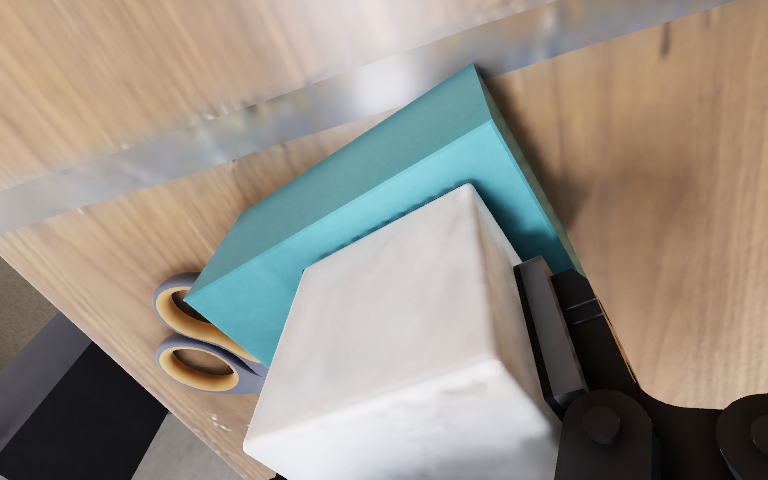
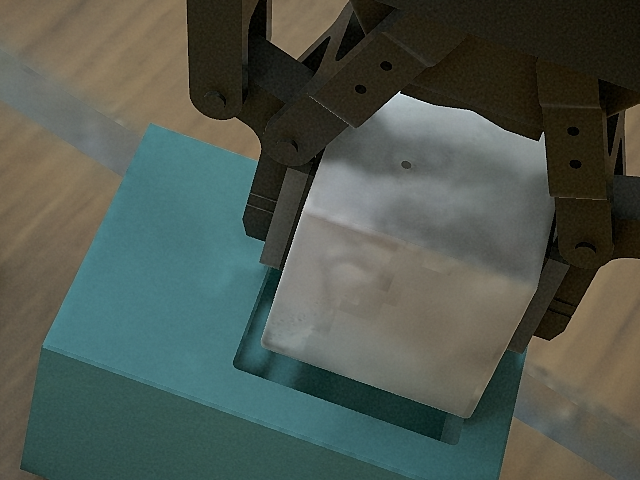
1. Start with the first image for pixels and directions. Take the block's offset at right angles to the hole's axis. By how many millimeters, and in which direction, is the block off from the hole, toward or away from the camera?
5.1 mm toward the camera
